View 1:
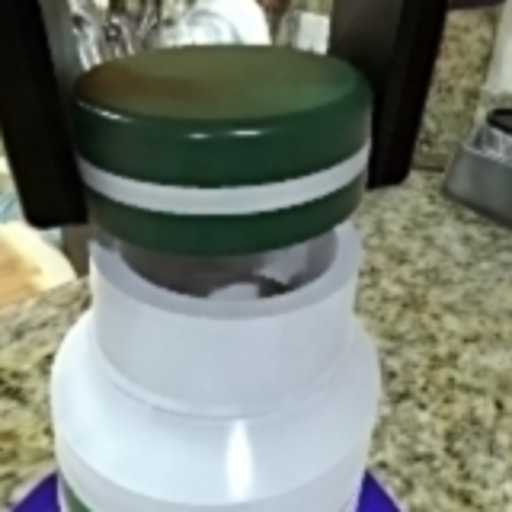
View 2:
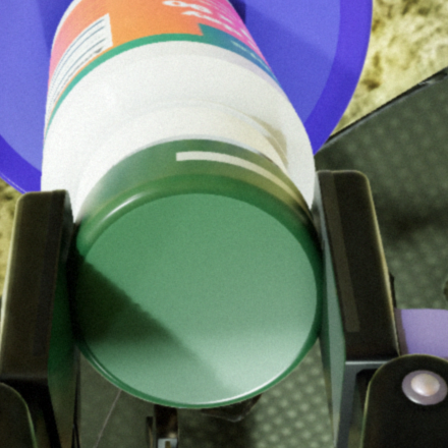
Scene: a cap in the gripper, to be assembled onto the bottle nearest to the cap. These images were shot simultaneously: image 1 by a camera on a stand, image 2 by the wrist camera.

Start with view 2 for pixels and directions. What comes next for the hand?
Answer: Tilt the cap's rear end 5 deg right, pivoting on its leading end. Shift the cap 1.9 mm farther from the camera. Then guide it straight on.
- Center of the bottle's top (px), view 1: (230, 232)
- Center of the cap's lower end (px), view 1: (228, 178)
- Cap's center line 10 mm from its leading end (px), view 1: (225, 111)
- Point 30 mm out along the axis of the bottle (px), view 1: (243, 18)
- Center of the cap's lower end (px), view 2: (194, 255)
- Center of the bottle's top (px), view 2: (192, 243)
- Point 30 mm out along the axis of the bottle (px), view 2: (214, 341)
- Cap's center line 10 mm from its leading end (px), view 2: (195, 286)
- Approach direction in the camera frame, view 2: [-0.10, -0.46, 0.88]
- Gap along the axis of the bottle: 7.6 mm
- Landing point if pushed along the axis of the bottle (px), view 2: (189, 233)
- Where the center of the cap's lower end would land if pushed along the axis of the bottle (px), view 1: (225, 226)
